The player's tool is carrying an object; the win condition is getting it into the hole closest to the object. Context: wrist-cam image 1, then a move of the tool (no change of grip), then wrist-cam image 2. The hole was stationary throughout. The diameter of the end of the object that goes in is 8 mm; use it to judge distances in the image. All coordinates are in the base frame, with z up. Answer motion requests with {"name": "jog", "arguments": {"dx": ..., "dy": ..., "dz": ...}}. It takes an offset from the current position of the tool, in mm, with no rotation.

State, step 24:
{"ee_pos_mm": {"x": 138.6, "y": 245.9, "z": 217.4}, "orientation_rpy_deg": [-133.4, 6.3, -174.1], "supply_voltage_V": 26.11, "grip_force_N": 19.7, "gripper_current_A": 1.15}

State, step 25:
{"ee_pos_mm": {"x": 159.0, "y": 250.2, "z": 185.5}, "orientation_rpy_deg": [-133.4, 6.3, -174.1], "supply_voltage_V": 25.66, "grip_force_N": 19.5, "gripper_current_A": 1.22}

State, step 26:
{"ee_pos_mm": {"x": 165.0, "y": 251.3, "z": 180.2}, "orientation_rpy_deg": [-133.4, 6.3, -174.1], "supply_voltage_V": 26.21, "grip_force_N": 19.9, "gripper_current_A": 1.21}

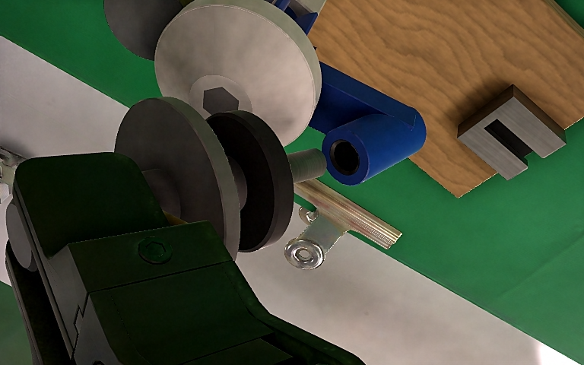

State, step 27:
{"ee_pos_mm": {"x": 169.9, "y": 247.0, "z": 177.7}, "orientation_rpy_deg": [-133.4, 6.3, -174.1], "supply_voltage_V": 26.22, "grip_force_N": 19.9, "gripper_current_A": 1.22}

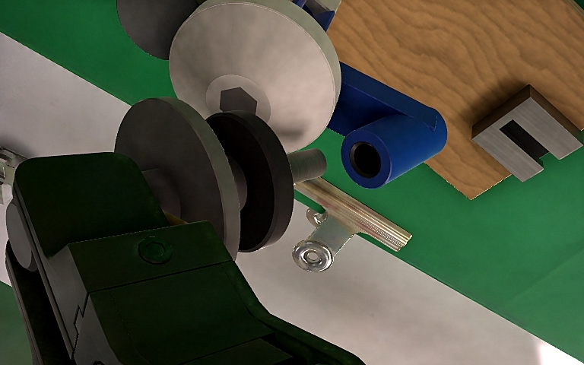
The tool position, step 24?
{"x": 138.6, "y": 245.9, "z": 217.4}
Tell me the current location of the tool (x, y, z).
{"x": 169.9, "y": 247.0, "z": 177.7}
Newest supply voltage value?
26.22 V
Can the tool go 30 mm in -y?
{"name": "jog", "arguments": {"dx": 0.0, "dy": -30.0, "dz": 0.0}}
